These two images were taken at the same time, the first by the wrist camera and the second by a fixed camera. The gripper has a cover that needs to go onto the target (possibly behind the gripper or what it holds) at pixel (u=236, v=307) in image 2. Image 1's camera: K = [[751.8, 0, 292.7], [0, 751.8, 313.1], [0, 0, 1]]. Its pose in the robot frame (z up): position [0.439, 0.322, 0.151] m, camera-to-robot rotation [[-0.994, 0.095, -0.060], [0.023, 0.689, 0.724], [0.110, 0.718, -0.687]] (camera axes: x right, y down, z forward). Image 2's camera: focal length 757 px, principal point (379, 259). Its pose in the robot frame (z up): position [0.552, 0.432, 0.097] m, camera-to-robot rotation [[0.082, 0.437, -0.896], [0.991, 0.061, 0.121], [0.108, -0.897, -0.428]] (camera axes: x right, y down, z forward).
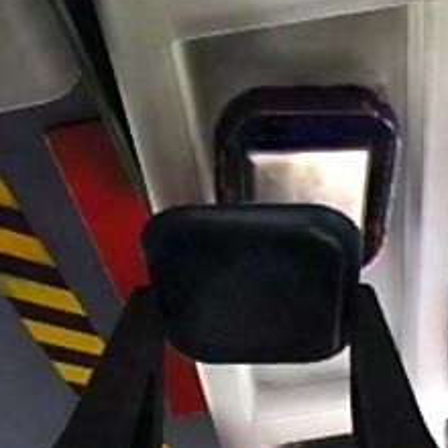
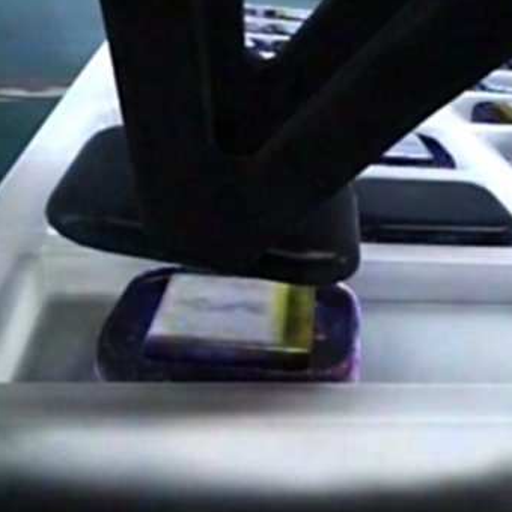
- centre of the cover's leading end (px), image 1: (255, 289)
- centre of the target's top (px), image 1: (306, 208)
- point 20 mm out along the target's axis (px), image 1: (319, 271)
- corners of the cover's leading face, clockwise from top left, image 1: (128, 203), (366, 201), (352, 355), (170, 357)
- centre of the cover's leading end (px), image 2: (217, 203)
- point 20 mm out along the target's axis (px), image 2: (239, 209)
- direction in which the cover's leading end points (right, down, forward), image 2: [-0.25, 0.83, 0.50]
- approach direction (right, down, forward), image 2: [-0.11, 0.90, 0.43]
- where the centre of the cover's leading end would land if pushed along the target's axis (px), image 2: (214, 343)
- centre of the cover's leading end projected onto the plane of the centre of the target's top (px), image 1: (246, 203)
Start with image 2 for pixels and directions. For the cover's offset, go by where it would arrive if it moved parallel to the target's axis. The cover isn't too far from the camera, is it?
No, it isn't.
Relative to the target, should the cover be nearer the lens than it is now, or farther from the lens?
Farther
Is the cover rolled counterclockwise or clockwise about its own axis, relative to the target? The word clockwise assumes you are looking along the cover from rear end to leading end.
counterclockwise
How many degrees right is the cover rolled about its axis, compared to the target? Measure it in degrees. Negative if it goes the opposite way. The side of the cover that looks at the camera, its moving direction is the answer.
2
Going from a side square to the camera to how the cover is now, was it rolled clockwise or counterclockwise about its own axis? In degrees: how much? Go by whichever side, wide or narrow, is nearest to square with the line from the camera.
clockwise, 2 deg
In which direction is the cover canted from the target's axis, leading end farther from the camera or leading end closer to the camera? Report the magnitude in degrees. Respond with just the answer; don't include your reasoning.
farther, 7 deg
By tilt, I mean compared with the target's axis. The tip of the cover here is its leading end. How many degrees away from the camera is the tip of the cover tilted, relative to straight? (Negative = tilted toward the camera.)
7°
